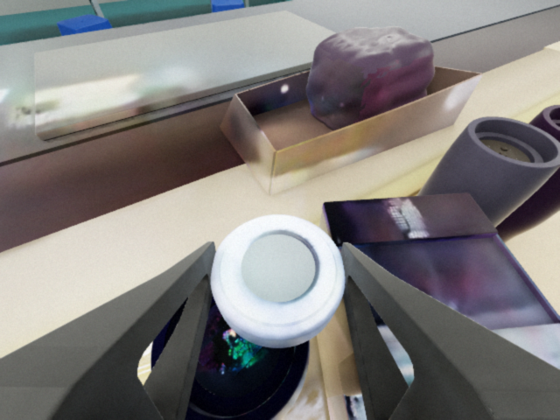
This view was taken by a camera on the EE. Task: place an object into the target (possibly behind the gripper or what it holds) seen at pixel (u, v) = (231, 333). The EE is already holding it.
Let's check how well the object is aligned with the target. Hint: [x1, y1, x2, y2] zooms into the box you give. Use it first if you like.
[90, 110, 400, 420]
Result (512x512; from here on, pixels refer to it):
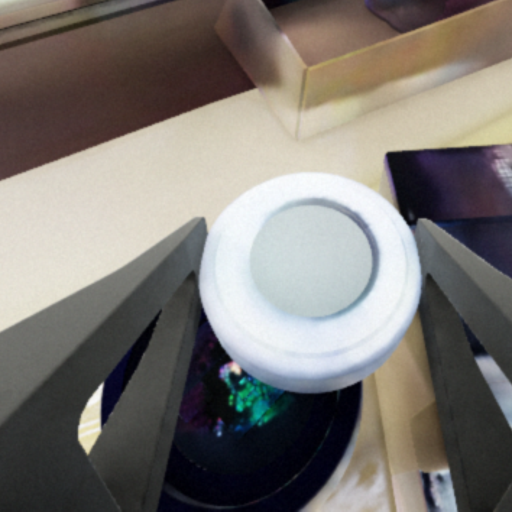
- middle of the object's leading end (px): (310, 279)
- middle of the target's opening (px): (233, 369)
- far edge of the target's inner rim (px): (217, 272)
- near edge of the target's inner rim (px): (255, 502)
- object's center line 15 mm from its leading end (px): (310, 254)
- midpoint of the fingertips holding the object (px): (311, 235)
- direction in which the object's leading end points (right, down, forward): [-0.01, 0.65, 0.76]
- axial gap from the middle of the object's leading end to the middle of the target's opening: 14.2 mm
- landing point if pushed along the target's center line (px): (310, 297)
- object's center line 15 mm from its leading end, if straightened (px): (310, 256)
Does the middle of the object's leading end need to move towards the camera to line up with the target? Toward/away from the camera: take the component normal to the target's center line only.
yes
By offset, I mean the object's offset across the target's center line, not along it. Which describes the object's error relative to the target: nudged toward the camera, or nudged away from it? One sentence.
It's nudged away from the camera.
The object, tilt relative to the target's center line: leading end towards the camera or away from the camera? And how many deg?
towards, 1 degree
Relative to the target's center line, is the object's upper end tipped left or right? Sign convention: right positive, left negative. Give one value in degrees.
1
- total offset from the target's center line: 30.7 mm
